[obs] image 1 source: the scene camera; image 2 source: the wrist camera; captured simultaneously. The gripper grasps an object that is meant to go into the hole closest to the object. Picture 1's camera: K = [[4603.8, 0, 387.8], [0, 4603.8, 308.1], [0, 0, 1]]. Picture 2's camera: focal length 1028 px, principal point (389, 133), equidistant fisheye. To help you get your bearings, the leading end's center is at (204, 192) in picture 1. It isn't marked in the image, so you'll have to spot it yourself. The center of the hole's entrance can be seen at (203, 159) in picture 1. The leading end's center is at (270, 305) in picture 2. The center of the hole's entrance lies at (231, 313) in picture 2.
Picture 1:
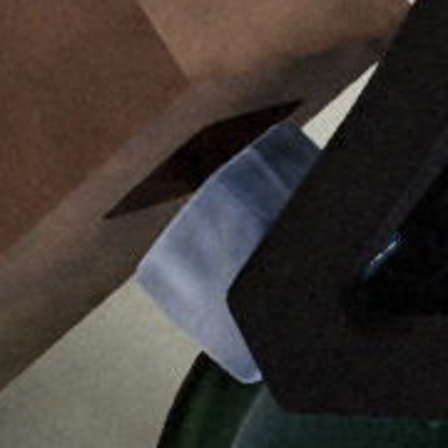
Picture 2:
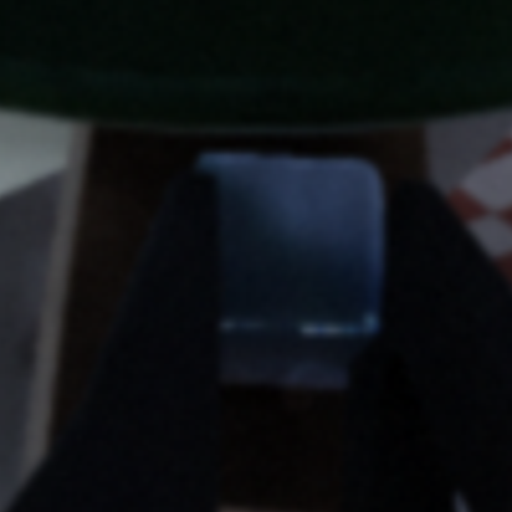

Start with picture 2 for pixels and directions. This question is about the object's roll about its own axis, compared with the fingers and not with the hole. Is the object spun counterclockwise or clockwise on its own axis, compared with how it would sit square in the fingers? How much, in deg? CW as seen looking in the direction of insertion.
3° counterclockwise

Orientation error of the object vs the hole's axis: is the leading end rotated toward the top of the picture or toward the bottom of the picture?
up

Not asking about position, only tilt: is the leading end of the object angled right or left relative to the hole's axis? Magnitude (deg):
13° right

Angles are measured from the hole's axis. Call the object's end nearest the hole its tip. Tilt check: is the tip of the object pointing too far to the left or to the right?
right

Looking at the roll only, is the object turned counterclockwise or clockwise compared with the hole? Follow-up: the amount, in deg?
1° counterclockwise

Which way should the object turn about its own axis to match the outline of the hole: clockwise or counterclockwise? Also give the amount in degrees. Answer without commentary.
1° clockwise

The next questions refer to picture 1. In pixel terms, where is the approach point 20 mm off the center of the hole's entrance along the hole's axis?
(303, 315)

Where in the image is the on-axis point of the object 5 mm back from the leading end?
(238, 225)

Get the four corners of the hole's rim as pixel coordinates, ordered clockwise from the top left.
(93, 223), (204, 124), (312, 95), (202, 191)

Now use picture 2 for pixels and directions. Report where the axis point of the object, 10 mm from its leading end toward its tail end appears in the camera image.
(278, 270)

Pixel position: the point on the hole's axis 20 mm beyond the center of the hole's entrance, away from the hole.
(293, 227)

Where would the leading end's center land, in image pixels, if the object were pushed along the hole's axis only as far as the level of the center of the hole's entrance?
(259, 318)

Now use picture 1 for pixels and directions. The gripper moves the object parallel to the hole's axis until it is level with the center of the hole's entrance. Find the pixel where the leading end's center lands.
(186, 163)

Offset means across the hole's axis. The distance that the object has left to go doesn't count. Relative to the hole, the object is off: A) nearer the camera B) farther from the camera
A

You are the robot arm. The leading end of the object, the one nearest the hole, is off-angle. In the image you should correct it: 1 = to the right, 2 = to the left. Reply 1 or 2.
1
